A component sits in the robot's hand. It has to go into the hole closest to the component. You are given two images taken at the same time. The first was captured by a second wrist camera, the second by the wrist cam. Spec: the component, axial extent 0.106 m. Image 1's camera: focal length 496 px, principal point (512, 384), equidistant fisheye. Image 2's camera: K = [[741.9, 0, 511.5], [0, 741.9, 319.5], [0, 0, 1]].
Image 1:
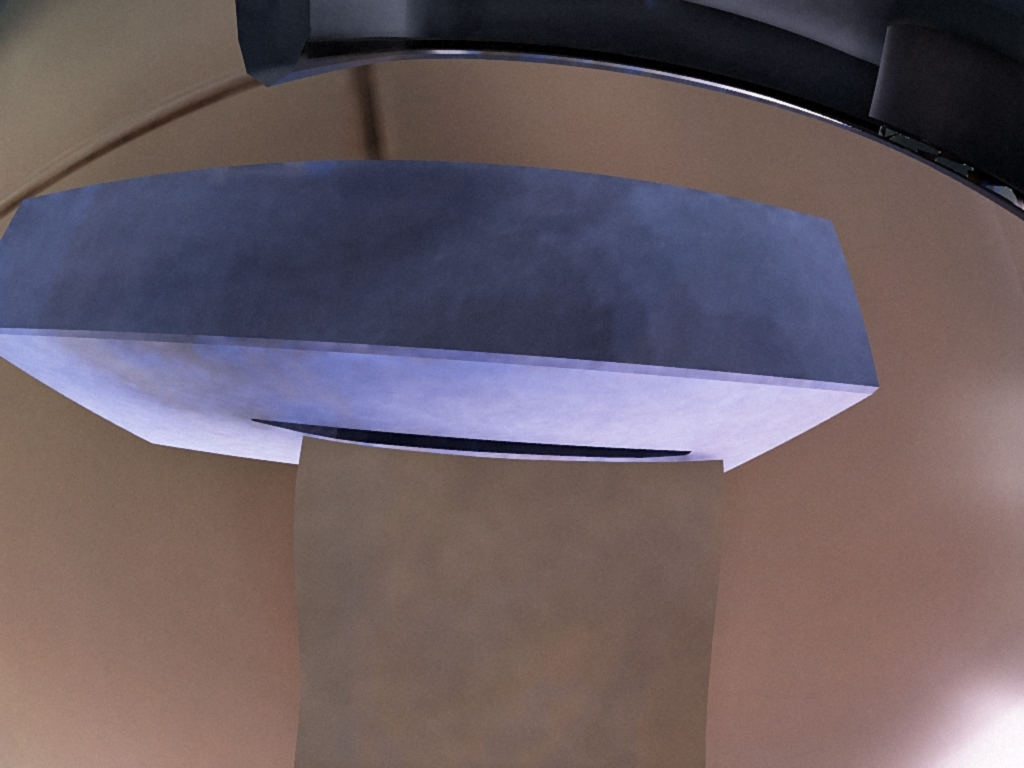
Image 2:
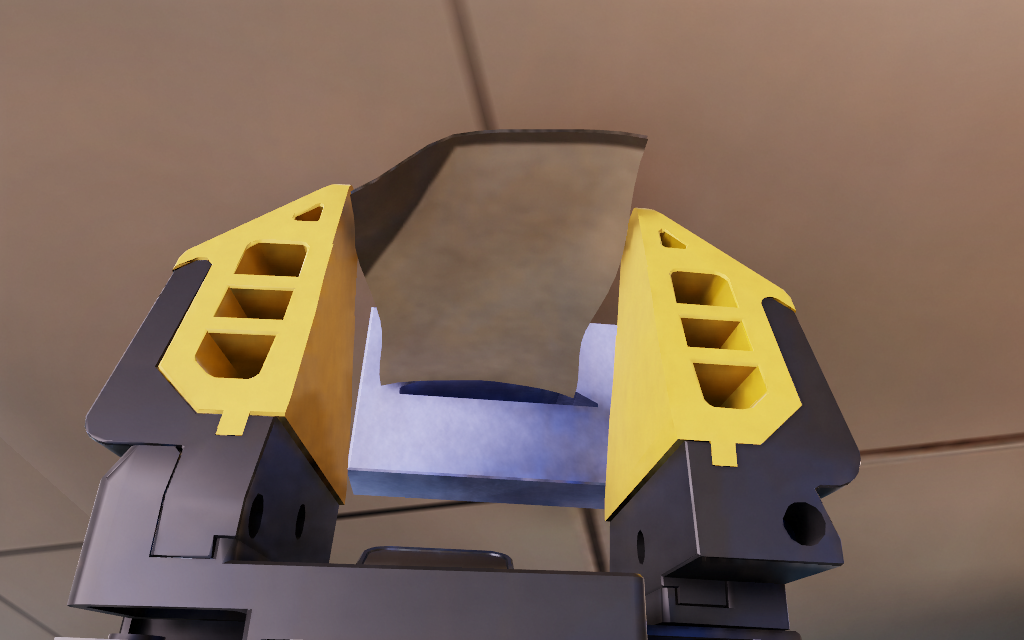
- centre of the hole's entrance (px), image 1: (467, 445)
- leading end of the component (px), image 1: (517, 452)
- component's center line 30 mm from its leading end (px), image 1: (502, 683)
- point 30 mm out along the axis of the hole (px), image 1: (451, 679)
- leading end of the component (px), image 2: (477, 385)
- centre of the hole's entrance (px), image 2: (499, 390)
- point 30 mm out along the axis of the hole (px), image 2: (508, 340)
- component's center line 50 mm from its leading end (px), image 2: (490, 295)
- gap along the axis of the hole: 0.2 mm
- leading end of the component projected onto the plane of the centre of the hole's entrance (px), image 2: (477, 386)
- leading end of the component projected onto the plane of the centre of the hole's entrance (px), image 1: (517, 450)

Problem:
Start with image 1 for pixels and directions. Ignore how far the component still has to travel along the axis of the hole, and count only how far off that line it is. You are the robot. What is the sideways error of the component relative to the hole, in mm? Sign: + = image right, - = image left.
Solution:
+6.5 mm

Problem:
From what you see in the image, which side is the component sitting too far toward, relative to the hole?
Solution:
The right

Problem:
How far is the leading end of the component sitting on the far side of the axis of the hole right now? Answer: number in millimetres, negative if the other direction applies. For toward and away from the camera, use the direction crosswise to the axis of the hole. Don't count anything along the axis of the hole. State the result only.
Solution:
0.9

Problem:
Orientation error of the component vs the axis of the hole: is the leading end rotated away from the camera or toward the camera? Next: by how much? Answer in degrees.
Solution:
away, 1.0 degrees

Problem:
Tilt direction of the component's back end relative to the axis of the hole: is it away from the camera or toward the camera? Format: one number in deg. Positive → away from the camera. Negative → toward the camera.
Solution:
-1.0

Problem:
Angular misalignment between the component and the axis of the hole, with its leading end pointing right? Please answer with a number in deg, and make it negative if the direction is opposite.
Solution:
0.6

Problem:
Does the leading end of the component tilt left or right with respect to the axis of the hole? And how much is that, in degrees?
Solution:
right, 0.6 degrees

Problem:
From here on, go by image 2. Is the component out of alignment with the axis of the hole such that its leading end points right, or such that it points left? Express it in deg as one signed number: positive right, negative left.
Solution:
-0.7
